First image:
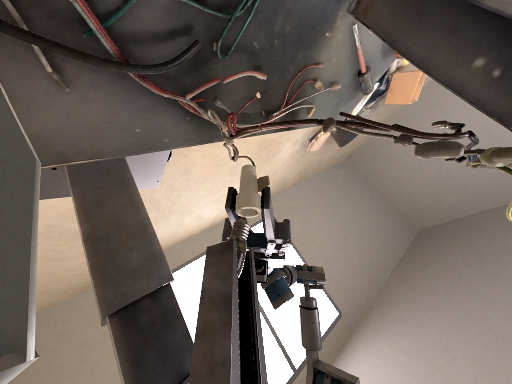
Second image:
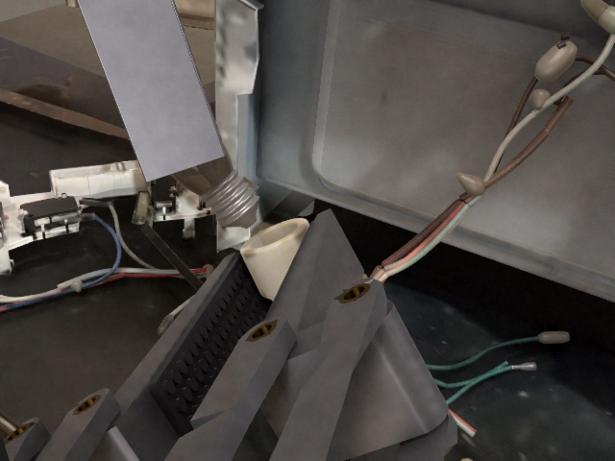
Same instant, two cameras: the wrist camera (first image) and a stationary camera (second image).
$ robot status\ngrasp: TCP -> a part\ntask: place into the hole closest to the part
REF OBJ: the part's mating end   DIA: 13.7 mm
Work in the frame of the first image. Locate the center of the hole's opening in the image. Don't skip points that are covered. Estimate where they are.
[248, 212]
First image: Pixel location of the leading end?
[243, 219]
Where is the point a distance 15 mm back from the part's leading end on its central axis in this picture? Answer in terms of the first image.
[238, 237]
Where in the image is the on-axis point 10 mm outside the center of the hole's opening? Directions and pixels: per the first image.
[248, 224]
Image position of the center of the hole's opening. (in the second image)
[273, 234]
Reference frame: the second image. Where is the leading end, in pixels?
[251, 224]
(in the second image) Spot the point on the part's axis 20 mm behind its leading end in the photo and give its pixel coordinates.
[207, 170]
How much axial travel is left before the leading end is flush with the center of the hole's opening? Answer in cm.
0.51 cm
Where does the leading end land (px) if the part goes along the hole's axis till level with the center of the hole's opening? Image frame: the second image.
[259, 240]
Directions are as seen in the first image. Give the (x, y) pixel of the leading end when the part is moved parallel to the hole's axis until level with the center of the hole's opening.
[243, 213]
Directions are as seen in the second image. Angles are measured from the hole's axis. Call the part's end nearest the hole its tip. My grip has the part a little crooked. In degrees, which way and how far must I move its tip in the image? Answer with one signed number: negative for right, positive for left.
14°
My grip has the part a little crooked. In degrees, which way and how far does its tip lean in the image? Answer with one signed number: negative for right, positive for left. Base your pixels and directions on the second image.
-14°
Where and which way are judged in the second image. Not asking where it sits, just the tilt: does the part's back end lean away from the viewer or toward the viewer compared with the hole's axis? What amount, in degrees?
away, 3°
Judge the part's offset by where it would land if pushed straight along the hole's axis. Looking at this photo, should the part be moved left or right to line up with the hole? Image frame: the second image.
It should be moved right.
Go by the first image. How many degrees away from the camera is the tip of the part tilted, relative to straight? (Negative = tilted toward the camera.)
-4°
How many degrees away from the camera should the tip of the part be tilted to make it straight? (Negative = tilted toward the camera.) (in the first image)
4°
